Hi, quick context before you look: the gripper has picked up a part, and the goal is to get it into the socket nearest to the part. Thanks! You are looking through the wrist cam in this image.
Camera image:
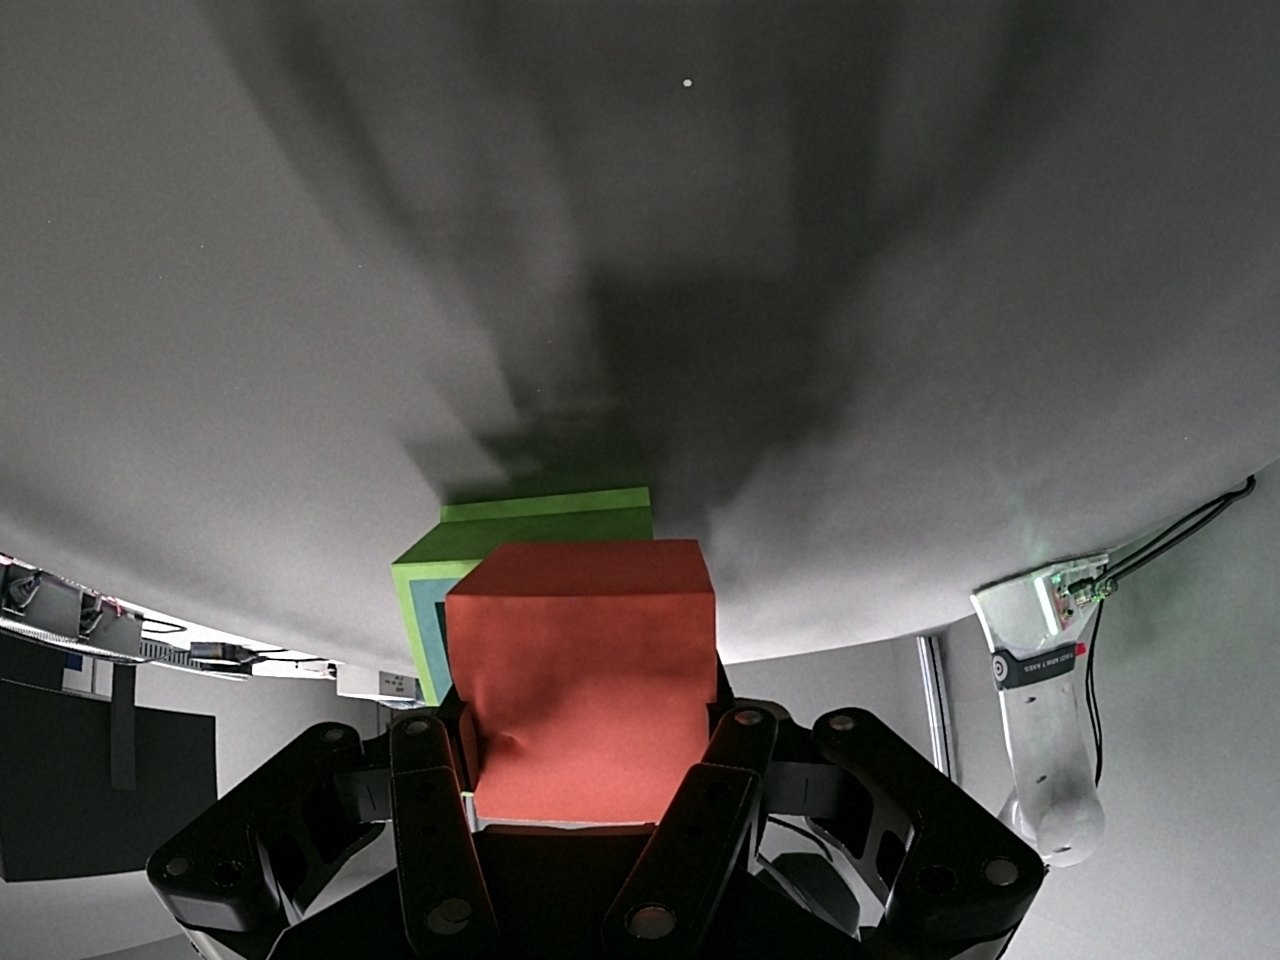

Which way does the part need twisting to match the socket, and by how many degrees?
Counterclockwise, 3°
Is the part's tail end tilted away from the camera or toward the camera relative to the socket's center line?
Toward
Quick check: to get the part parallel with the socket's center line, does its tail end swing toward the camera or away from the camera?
Away
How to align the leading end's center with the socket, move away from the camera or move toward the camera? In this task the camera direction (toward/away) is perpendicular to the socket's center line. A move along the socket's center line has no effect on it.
Away
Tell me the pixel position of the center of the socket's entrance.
(538, 684)
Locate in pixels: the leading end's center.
(604, 639)
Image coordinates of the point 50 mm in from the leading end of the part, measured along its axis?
(594, 720)
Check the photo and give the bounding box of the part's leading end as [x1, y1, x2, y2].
[500, 536, 700, 724]
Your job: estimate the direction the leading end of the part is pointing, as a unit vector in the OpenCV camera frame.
[-0.01, -0.12, 0.99]
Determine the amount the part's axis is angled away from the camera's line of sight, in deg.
23°
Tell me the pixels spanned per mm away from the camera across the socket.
2.3
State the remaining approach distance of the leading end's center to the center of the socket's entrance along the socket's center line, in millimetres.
5 mm
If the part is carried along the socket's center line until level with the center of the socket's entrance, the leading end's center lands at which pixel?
(604, 631)
